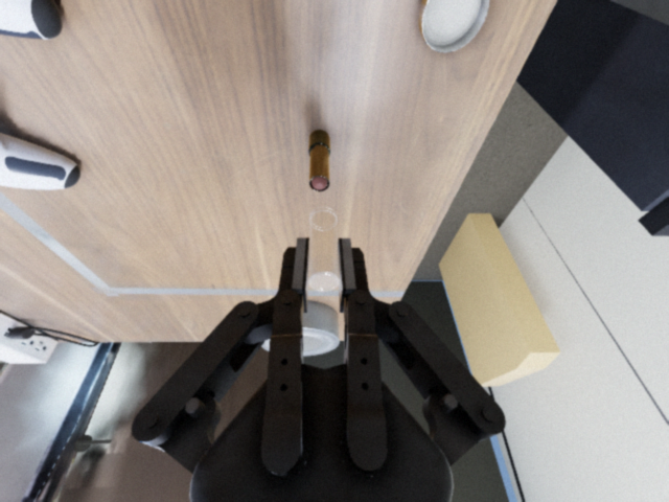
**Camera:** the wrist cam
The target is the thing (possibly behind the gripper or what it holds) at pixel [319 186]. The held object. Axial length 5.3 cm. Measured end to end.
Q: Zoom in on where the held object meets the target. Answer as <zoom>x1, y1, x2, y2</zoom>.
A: <zoom>260, 170, 370, 280</zoom>
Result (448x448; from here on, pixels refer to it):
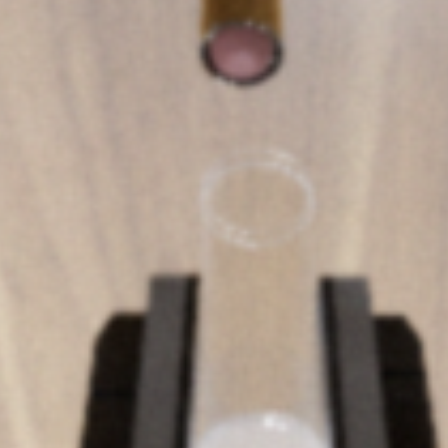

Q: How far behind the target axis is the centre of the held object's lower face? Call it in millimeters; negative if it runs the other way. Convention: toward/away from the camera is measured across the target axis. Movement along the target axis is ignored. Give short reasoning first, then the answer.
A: Leading end at [256, 192], target at [241, 65]
Gap along the axis ≈ 31.3 mm
Pushed straight on, it lands at [255, 65]
Its miss has a component of 0.5 px toward the viewer
Scale that way ≈ 4.41 px/mm
Offset = 0.5 / 4.41 = 0.1 mm
Answer: -0.1

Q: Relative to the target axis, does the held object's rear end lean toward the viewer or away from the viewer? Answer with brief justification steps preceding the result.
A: If it were straight, the held object would be seen about 46° from end-on
It's seen about 41° from end-on
Its rear end leans 46 - 41 = 5° toward the viewer, so its leading end points away from the viewer
Answer: Toward
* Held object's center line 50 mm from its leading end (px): [259, 442]
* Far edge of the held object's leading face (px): [256, 233]
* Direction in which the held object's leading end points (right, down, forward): [-0.03, -0.74, 0.67]
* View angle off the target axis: 40°
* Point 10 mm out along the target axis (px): [241, 104]
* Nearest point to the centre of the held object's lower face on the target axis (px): [241, 193]
